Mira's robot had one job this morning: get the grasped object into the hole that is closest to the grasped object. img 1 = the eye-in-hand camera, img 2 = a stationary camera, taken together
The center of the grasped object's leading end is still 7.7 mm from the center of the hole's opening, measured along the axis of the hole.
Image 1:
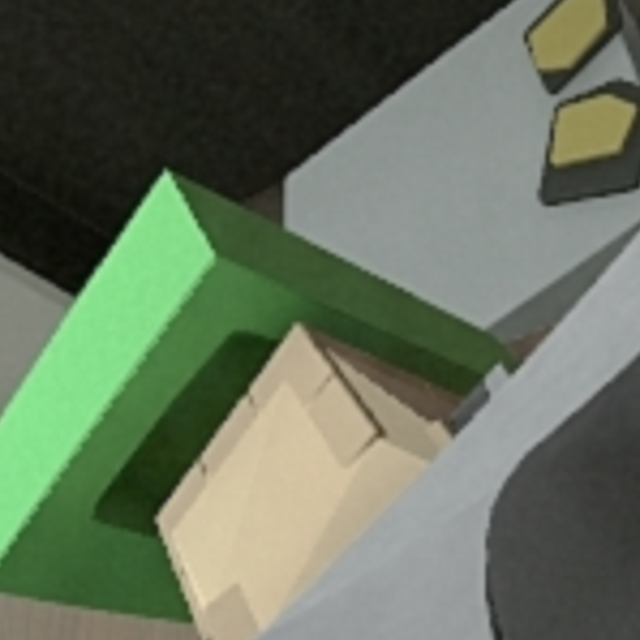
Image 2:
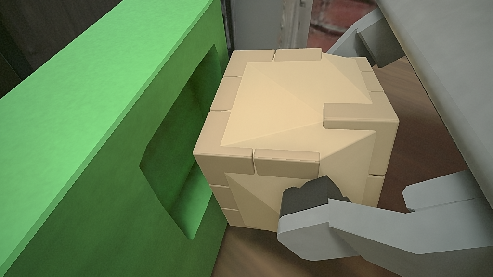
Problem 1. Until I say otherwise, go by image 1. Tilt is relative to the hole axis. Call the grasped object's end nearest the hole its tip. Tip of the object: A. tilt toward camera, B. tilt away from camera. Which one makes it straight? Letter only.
A
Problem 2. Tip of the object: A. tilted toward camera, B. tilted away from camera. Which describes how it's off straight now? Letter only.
B
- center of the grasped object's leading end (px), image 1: [319, 459]
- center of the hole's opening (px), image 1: [257, 460]
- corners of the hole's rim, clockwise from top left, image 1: [231, 322], [423, 398], [278, 562], [81, 522]
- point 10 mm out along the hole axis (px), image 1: [274, 492]
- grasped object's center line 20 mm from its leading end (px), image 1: [356, 519]
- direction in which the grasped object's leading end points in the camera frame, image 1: [-0.38, -0.44, 0.81]
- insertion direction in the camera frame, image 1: [-0.40, -0.52, 0.75]
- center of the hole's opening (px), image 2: [203, 146]
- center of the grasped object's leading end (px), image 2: [230, 140]
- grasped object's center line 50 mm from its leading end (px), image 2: [353, 147]
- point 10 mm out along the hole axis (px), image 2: [226, 150]
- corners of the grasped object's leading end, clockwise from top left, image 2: [232, 50], [250, 134], [229, 225], [191, 153]
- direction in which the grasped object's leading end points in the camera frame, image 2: [-0.97, -0.05, 0.24]
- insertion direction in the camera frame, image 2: [-0.96, -0.15, 0.22]
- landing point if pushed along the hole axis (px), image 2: [214, 138]
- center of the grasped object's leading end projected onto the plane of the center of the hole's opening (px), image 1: [306, 436]
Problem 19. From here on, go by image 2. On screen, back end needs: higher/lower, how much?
Lower, 6°
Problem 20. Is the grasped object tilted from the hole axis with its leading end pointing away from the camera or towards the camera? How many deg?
away, 1 degree
